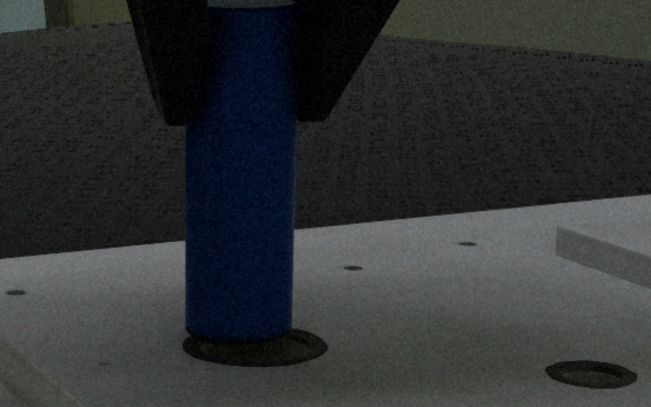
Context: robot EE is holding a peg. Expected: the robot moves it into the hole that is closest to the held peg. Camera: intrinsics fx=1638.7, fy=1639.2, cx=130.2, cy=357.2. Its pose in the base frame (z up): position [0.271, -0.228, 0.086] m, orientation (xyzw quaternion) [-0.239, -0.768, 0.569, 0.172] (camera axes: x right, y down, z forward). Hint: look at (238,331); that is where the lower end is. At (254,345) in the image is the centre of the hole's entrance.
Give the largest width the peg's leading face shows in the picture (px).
106

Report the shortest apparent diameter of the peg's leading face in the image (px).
31

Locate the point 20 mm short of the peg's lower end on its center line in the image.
(239,202)

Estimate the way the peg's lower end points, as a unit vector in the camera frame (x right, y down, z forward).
[0.01, 0.95, 0.31]

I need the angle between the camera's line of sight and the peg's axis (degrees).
73

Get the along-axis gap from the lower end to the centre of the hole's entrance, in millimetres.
1.7

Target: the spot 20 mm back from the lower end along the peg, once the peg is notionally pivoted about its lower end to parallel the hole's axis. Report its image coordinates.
(239,201)

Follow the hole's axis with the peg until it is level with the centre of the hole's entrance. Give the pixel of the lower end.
(238,341)

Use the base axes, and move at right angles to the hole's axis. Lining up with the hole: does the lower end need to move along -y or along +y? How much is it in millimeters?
3.0 mm +y

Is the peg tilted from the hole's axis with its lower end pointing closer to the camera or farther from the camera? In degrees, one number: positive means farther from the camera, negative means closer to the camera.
1

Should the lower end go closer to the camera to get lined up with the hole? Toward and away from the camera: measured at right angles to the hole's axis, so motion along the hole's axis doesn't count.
Yes

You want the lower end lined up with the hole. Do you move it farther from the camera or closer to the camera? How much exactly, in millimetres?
1.8 mm closer

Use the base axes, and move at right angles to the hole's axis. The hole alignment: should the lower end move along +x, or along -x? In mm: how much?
0.8 mm -x

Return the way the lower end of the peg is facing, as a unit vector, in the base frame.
[-0.01, -0.01, -1.00]

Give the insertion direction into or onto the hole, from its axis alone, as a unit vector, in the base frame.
[0.00, 0.00, -1.00]

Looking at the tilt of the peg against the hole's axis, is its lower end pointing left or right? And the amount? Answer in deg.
0°
